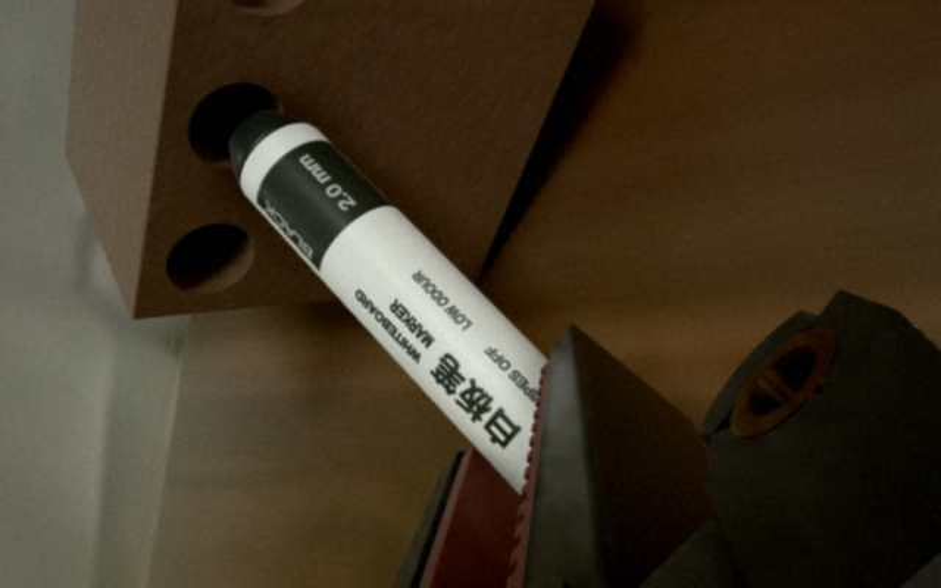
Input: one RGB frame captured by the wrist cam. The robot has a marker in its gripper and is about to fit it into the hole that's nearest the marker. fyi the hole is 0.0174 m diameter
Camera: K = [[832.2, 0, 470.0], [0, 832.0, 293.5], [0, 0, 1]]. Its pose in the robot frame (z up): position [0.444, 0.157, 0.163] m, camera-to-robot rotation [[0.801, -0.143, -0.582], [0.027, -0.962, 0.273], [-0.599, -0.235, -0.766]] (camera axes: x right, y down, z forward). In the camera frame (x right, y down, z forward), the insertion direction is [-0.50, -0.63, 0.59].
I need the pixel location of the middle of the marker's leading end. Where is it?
(254, 133)

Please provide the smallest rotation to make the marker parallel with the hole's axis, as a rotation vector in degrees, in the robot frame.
[-14, -12, 0]

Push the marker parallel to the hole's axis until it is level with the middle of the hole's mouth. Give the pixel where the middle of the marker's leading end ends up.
(246, 122)

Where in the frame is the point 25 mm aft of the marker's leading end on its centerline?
(343, 227)

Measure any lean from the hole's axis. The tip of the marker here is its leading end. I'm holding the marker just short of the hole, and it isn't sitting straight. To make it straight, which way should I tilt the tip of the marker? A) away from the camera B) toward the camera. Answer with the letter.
A

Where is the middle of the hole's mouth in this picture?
(237, 127)

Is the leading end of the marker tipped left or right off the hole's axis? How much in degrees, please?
8° left

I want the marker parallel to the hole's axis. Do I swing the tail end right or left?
left

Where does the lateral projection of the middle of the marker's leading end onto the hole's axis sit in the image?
(245, 139)

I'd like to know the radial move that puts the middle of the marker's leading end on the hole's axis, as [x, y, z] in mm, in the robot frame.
[-1.2, -1.0, 0.9]

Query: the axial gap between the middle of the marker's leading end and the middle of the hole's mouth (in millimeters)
3.9

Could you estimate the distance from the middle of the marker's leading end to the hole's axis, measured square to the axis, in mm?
1.8
